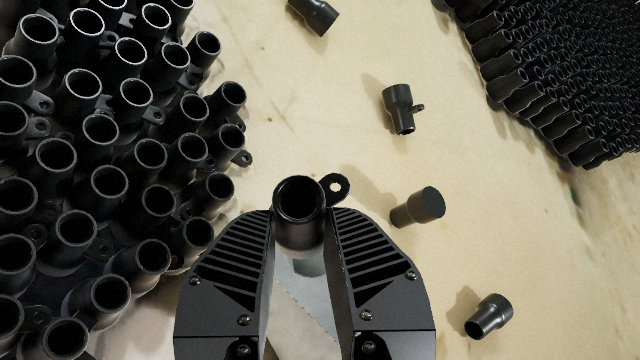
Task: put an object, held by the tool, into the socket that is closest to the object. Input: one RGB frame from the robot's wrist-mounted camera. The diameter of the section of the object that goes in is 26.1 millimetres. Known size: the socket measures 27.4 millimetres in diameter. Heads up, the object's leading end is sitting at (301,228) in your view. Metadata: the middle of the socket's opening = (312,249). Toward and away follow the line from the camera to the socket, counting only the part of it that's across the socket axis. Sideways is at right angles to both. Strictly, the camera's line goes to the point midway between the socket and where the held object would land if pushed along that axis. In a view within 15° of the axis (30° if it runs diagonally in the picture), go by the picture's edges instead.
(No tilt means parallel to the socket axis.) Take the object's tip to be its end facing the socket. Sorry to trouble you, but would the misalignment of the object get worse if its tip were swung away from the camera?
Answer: Yes
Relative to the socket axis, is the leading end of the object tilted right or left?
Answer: Left
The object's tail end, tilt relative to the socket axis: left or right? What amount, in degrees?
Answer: 6° right
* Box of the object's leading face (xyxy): [269, 198, 332, 259]
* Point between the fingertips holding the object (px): (299,229)
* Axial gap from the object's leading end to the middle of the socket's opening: 3.4 cm
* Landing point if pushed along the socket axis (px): (313,249)
